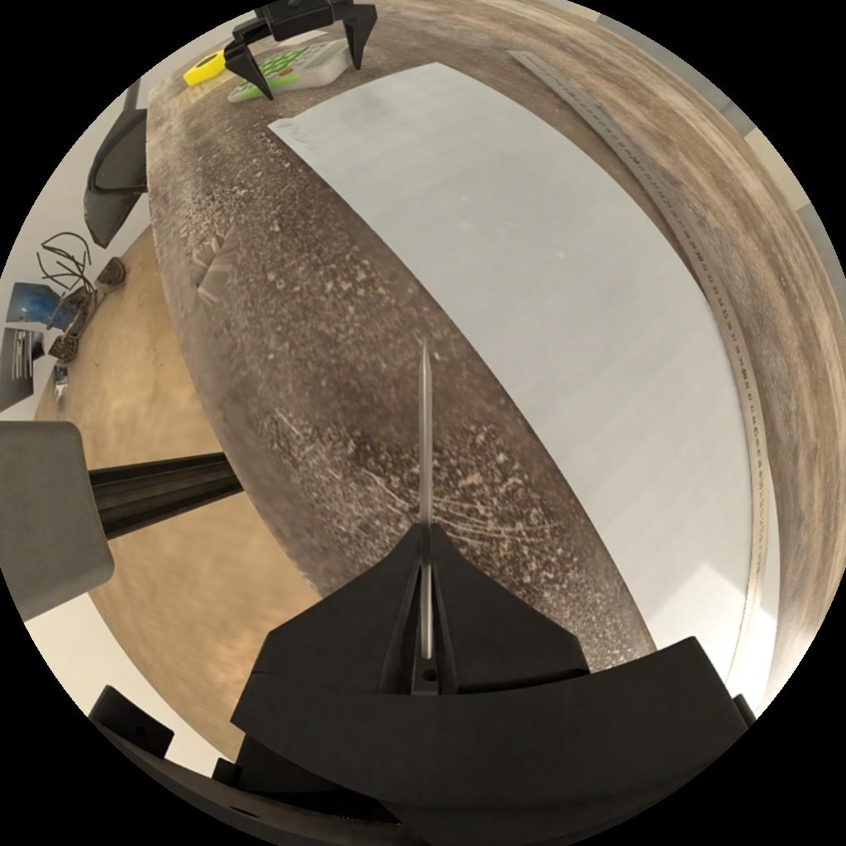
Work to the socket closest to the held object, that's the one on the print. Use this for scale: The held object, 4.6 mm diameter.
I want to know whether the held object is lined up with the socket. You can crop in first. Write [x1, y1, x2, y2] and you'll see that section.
[370, 600, 470, 700]
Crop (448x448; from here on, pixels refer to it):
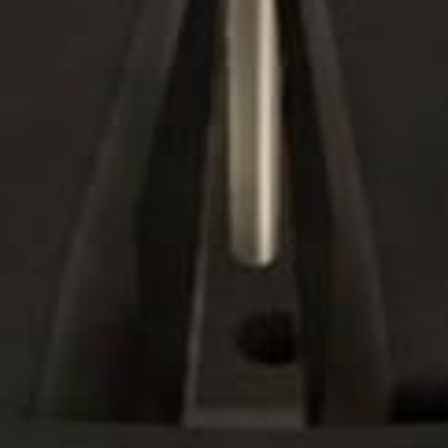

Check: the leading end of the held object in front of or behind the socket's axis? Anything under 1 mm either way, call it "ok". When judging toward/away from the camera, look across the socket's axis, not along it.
Behind

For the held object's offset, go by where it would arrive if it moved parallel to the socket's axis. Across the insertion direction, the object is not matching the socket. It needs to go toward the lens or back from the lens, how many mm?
Toward the lens, 7 mm.

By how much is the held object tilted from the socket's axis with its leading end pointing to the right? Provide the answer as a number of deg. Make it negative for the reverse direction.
-1
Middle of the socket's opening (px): (276, 337)
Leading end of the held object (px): (254, 254)
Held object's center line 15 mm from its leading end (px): (254, 147)
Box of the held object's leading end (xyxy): [232, 239, 277, 269]

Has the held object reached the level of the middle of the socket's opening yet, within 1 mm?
No
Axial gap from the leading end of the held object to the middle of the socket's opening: 6 mm
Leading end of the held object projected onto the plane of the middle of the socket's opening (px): (256, 293)
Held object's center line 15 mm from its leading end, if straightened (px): (251, 146)
